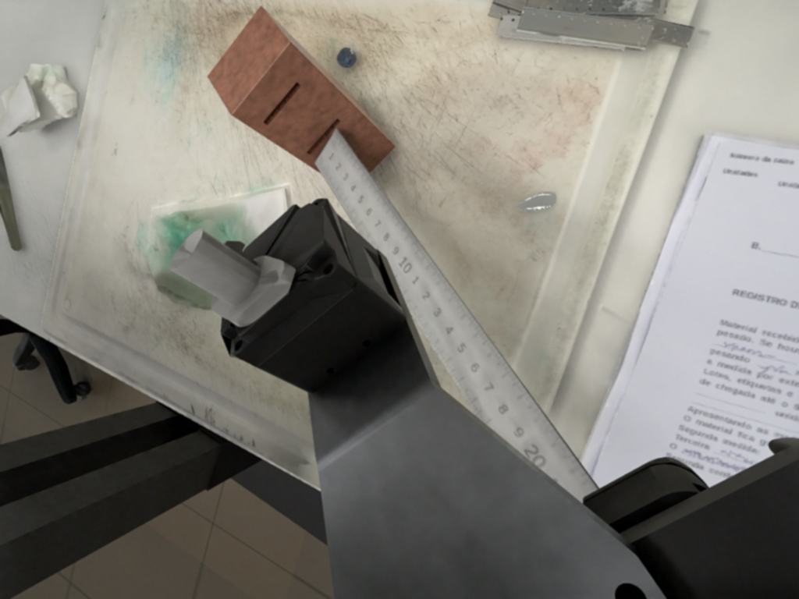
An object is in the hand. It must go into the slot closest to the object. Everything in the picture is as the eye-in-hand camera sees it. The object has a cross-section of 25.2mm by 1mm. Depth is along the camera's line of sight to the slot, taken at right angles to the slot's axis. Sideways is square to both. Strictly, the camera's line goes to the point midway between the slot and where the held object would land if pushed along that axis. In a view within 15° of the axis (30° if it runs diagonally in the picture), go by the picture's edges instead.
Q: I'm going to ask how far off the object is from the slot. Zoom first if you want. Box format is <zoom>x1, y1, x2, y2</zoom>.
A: <zoom>250, 120, 430, 300</zoom>
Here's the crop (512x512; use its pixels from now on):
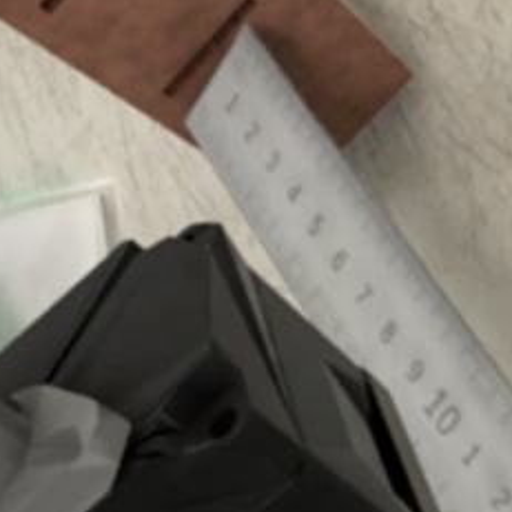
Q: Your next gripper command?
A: Swing the object's rear end 5 degrees farther from the camera, pivoting on its leading end. Turn it 12 degrees clockwise, as seen from its rear end. Shift the object 2.3 mm right. Then push it straight in.
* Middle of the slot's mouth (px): (209, 47)
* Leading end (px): (215, 74)
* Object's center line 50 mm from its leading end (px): (318, 225)
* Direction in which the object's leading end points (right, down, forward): [-0.47, -0.75, 0.47]
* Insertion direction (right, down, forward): [-0.52, -0.76, 0.40]
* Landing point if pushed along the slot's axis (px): (201, 54)
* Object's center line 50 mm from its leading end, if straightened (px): (331, 233)
